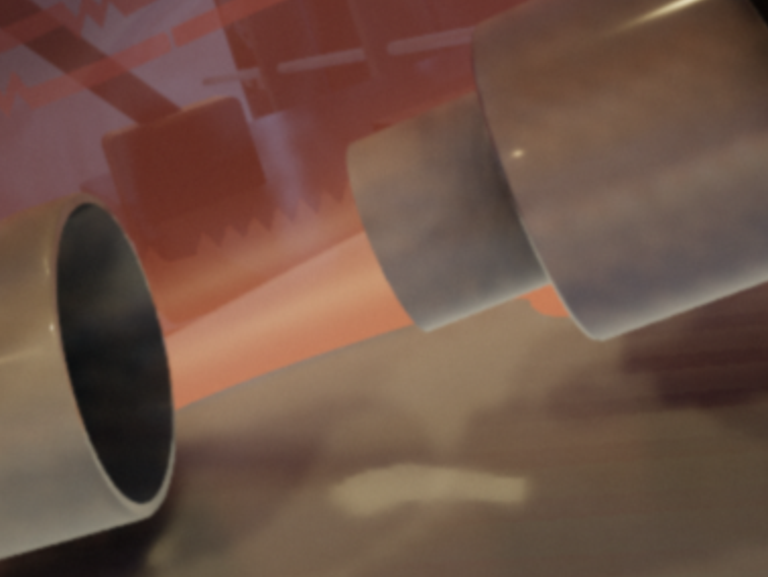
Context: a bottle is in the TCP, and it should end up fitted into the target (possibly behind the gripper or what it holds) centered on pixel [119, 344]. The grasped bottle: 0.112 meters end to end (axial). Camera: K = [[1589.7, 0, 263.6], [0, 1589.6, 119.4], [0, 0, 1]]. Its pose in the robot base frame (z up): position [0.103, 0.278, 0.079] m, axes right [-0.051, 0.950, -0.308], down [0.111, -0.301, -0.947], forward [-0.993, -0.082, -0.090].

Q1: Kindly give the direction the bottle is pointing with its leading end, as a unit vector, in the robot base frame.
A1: [-0.16, -0.98, -0.12]
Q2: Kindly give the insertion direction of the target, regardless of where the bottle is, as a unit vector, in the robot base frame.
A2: [0.00, -1.00, 0.00]
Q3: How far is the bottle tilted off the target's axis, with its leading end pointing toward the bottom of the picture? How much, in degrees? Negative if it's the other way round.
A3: 5
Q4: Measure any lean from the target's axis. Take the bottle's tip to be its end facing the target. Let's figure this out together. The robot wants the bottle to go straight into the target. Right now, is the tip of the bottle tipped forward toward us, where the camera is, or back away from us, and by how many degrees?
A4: Back away from us, 10 degrees.
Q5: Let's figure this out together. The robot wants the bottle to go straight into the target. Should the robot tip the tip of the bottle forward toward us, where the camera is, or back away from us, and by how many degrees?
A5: Forward toward us, 10 degrees.
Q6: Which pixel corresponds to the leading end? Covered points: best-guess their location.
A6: x=390, y=235
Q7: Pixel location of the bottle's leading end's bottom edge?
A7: x=429, y=330
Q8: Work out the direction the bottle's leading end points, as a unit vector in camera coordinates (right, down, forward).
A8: [-0.89, 0.39, 0.25]
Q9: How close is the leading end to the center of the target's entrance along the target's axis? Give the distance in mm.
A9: 26.2 mm
